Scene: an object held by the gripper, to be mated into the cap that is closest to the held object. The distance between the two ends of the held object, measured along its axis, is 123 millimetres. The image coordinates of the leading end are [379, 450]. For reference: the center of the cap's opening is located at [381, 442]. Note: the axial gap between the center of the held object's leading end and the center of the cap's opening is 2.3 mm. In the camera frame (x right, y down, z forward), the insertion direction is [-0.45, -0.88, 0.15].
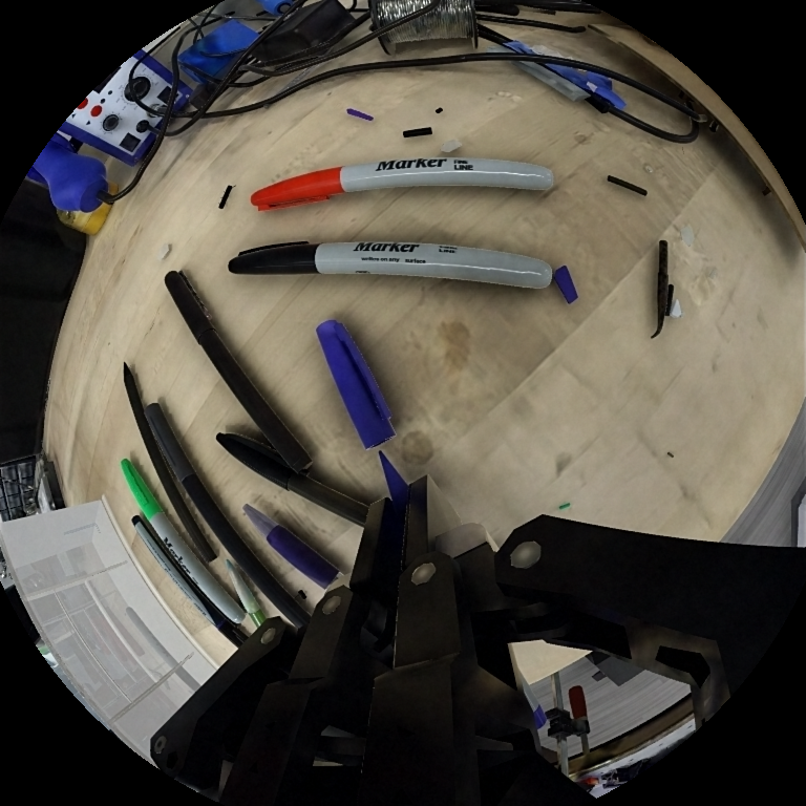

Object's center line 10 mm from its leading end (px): [392, 477]
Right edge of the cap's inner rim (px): [393, 436]
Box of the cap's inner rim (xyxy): [369, 436, 393, 448]
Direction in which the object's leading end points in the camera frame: [-0.46, -0.82, 0.35]
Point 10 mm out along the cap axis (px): [394, 469]
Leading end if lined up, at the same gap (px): [384, 448]
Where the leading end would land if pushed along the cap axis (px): [376, 444]

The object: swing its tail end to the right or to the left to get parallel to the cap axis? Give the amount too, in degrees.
1° left

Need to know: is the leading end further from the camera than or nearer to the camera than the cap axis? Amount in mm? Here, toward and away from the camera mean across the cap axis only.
Can't tell exactly from this view: probably between 9.0 mm nearer and 14.0 mm further. I'd look again from closer, or from another side.

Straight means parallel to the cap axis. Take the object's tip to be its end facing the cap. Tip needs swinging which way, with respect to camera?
Toward the camera.

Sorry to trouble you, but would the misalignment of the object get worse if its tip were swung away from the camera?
Yes
